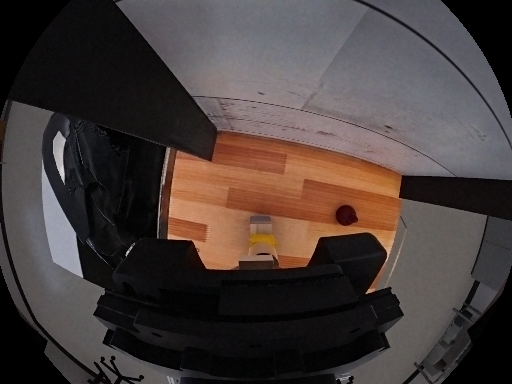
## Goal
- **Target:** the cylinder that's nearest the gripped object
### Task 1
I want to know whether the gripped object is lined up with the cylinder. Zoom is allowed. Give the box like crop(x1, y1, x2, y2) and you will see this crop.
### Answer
crop(200, 210, 300, 310)
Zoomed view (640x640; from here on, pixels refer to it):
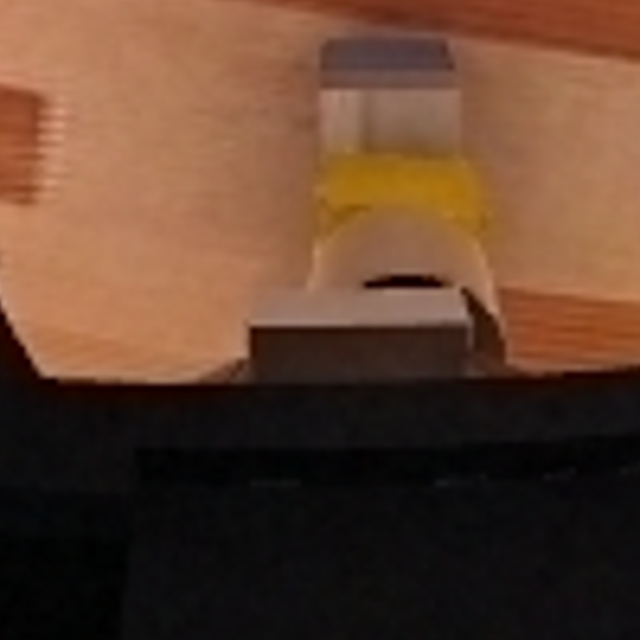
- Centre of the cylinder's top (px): [407, 364]
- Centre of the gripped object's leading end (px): [358, 380]
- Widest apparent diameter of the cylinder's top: 206 px
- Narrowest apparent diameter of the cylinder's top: 175 px
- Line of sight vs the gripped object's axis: 24°
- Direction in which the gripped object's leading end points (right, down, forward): [-0.02, 0.00, 1.00]
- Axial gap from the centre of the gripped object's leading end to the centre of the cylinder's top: 3.9 mm
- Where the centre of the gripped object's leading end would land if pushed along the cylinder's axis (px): [357, 367]
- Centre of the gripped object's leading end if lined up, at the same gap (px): [408, 376]
